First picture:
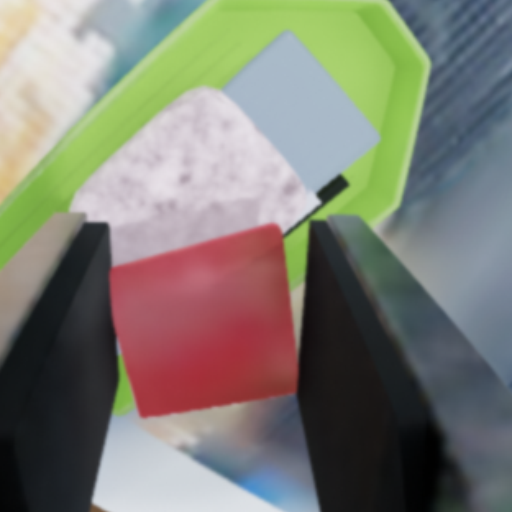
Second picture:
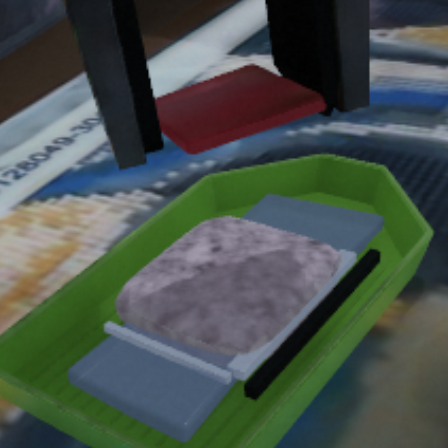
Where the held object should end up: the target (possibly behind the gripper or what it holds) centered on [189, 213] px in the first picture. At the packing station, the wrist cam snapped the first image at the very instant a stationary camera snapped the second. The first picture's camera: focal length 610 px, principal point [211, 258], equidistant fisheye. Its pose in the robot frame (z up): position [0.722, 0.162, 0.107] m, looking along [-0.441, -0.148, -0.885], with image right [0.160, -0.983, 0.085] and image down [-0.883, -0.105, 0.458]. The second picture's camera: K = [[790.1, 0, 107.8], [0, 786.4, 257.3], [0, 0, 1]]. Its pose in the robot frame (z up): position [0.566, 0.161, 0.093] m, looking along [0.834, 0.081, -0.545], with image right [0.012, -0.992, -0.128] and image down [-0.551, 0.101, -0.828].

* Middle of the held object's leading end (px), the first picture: [204, 324]
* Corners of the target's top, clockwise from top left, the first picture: [63, 219], [207, 89], [313, 209], [174, 320]
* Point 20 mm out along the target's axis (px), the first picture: [196, 269]
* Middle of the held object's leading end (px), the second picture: [225, 111]
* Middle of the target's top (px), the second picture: [229, 266]
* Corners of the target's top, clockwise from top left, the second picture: [110, 289], [214, 207], [345, 244], [247, 343]
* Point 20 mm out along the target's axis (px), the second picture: [223, 167]
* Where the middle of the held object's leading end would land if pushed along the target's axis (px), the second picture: [233, 272]
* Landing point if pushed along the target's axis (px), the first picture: [191, 225]
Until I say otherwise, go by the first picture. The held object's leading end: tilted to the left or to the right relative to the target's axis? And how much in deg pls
Right, 4°
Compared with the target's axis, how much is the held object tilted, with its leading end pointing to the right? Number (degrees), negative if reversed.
+4
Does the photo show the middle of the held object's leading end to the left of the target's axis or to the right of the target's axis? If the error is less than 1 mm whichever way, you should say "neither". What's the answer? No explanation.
neither
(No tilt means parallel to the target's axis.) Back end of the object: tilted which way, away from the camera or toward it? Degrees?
Toward the camera, 5°
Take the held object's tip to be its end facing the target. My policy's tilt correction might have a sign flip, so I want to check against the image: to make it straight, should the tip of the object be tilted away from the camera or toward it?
The tip should be tilted toward the camera.
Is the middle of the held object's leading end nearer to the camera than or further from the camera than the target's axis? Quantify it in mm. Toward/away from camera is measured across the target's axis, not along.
Further, 2.2 mm
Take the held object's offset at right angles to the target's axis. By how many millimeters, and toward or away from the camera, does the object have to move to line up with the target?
2.2 mm toward the camera.
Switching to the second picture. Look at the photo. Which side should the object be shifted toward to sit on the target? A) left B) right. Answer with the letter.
A
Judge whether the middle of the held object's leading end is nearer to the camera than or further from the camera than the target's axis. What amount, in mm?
Nearer, 2.0 mm
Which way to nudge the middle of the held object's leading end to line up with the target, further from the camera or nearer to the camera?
Further
